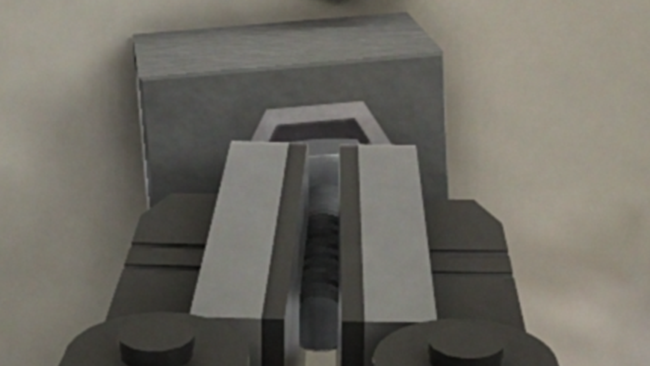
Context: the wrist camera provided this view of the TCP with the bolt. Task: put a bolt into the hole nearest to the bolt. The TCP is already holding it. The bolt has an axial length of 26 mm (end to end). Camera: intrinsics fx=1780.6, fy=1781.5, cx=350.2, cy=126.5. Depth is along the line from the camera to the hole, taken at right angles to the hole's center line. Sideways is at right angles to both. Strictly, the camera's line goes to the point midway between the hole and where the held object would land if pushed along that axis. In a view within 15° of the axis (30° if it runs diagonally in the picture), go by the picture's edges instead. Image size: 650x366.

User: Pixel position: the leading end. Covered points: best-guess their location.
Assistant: (325, 194)
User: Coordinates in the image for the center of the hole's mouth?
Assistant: (319, 187)
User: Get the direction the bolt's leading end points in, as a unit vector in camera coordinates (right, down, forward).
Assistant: [0.01, -0.37, 0.93]
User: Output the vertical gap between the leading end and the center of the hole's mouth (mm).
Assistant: 2 mm
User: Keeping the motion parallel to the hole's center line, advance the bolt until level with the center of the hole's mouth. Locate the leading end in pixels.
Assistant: (322, 187)
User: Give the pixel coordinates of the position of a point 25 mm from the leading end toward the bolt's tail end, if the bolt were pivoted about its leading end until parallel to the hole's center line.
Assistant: (365, 281)
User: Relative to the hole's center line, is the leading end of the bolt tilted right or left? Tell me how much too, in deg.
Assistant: right, 11°
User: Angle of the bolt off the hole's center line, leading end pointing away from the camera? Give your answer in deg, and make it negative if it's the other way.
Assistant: -3
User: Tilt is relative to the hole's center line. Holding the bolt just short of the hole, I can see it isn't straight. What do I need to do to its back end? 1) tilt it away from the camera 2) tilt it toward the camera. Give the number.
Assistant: 2
